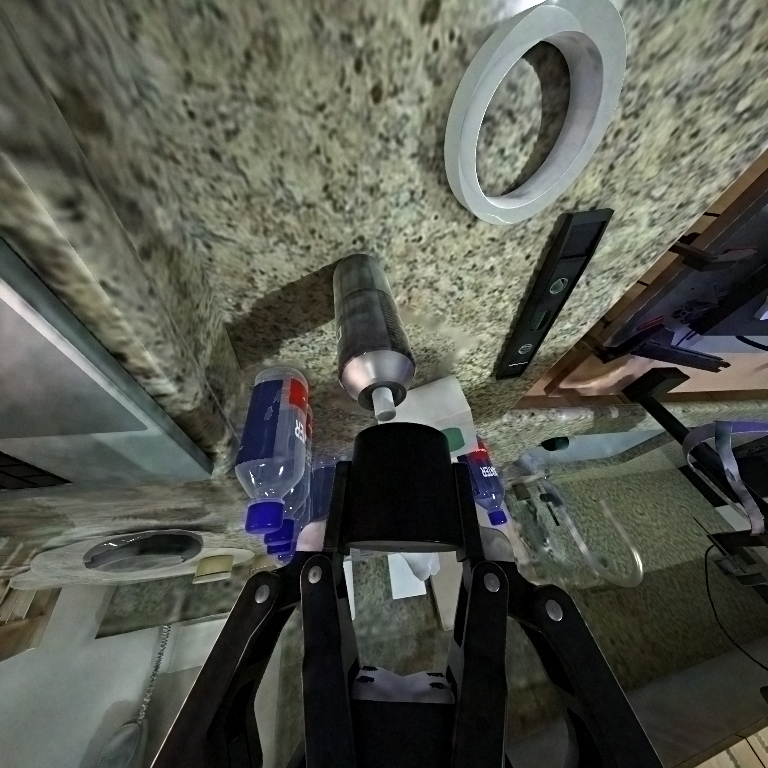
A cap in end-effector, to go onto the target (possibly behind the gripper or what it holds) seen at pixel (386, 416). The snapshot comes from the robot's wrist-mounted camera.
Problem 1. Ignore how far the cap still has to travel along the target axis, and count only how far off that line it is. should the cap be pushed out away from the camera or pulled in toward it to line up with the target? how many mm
pulled in toward the camera, 6.4 mm
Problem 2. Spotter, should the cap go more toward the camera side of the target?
Yes
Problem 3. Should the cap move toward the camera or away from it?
toward
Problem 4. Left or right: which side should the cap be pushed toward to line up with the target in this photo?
left
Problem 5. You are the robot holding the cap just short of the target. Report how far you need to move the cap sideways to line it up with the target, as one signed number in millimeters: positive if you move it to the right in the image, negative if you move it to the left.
-4.7 mm
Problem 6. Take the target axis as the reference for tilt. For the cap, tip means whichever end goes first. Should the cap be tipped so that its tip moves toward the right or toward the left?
Its tip should move toward the left.
